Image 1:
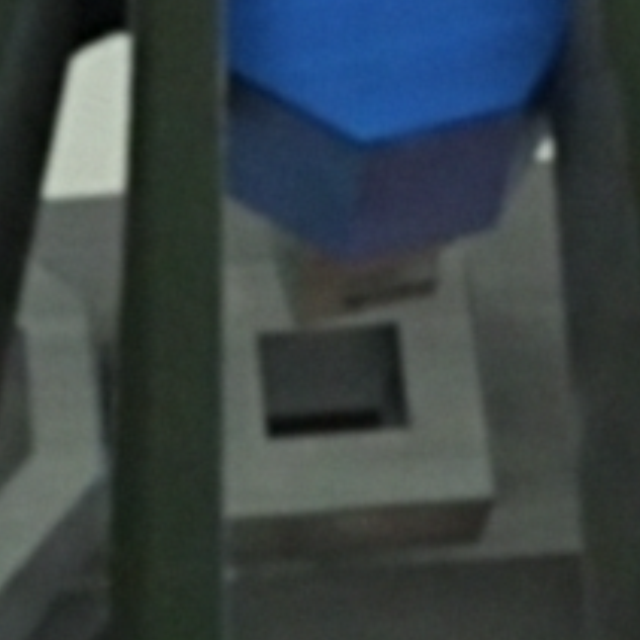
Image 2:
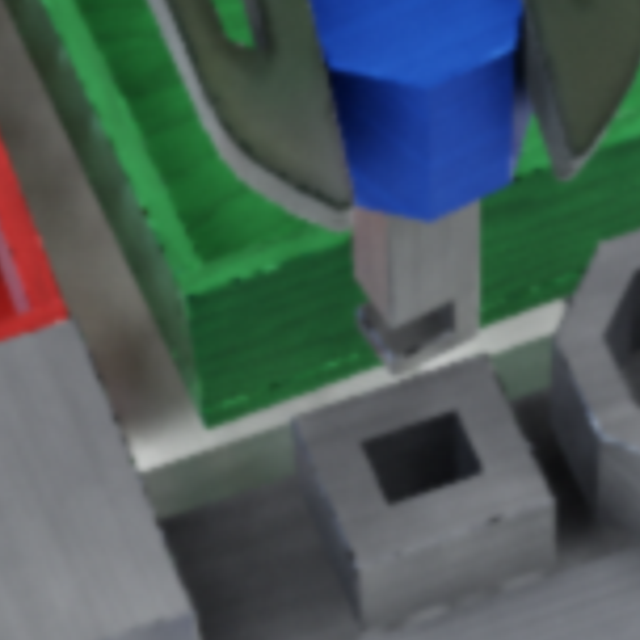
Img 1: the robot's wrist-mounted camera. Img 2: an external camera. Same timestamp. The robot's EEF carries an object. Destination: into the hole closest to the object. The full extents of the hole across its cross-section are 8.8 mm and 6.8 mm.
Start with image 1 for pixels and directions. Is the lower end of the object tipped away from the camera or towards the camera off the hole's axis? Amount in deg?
Away, 1°
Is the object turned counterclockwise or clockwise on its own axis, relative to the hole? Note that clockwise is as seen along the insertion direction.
Counterclockwise
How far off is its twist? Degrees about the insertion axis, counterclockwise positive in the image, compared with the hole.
+9
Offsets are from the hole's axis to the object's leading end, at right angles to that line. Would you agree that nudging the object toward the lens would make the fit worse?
No
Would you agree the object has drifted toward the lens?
No
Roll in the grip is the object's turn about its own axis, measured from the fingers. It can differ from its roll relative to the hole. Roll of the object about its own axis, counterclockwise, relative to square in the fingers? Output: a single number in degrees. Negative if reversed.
15
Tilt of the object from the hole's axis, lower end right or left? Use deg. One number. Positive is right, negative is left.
1
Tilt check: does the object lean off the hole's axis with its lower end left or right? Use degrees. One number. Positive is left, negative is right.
-1
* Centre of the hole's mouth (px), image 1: x=332, y=380
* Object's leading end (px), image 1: x=351, y=260
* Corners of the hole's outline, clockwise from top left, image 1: x=253, y=331, x=399, y=320, x=412, y=429, x=264, y=441
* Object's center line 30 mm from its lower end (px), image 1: x=375, y=56
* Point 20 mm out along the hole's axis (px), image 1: x=348, y=278
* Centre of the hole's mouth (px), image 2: x=422, y=457
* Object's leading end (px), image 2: x=417, y=331
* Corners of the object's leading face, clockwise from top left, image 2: x=354, y=325, x=442, y=282, x=481, y=337, x=393, y=380
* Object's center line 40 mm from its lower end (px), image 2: x=410, y=4
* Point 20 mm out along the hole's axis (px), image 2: x=416, y=329
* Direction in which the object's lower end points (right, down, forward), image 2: [-0.05, 0.48, 0.87]
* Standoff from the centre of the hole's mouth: 20.8 mm
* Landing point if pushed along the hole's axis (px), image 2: x=423, y=464
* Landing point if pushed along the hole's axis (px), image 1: x=334, y=368
